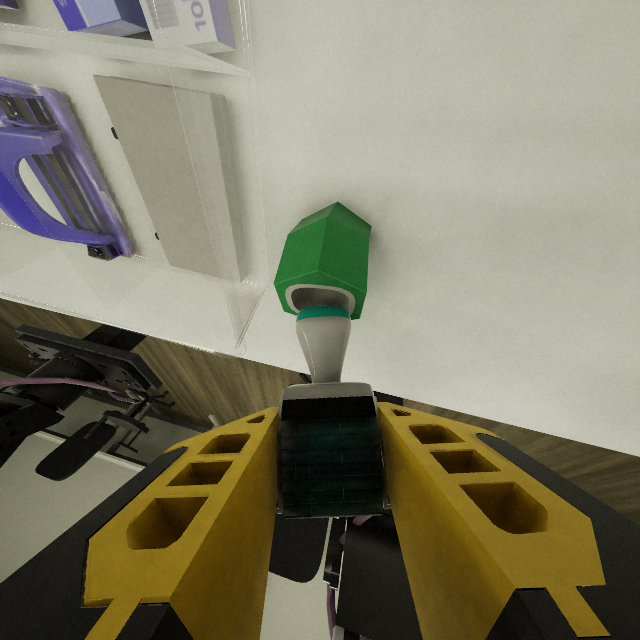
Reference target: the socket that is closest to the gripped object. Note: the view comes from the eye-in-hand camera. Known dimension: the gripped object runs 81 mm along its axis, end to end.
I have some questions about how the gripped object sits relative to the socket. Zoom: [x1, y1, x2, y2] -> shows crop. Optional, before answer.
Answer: [150, 240, 510, 600]
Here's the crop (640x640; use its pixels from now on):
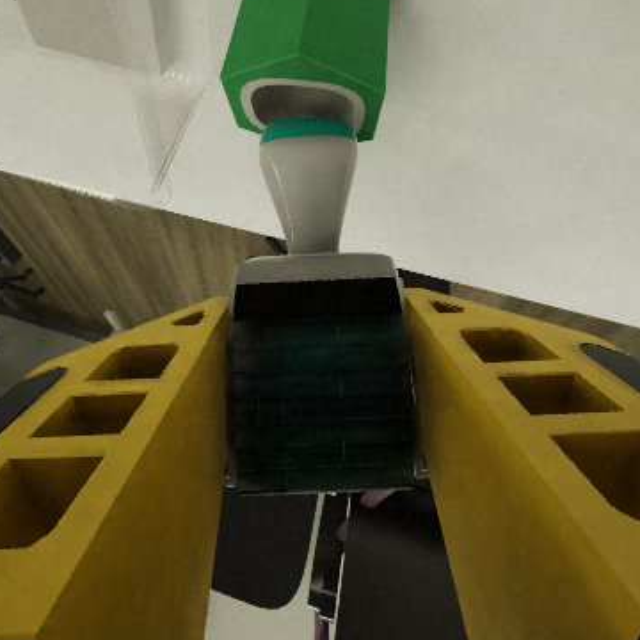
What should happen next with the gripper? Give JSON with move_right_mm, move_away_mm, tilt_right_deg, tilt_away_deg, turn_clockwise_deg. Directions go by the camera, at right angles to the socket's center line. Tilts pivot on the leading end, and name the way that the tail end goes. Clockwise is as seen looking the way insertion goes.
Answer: {"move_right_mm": -2.1, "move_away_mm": -4.9, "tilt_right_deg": -10, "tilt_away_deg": 2, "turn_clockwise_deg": 0}
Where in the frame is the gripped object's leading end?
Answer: (307, 129)
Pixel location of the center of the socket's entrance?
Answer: (302, 112)
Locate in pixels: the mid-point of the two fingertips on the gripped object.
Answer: (316, 312)
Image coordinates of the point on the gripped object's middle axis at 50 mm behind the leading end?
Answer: (317, 317)
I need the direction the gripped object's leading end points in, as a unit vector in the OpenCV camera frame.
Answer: [-0.04, -0.88, 0.48]
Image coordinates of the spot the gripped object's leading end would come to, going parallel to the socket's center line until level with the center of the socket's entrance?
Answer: (308, 122)
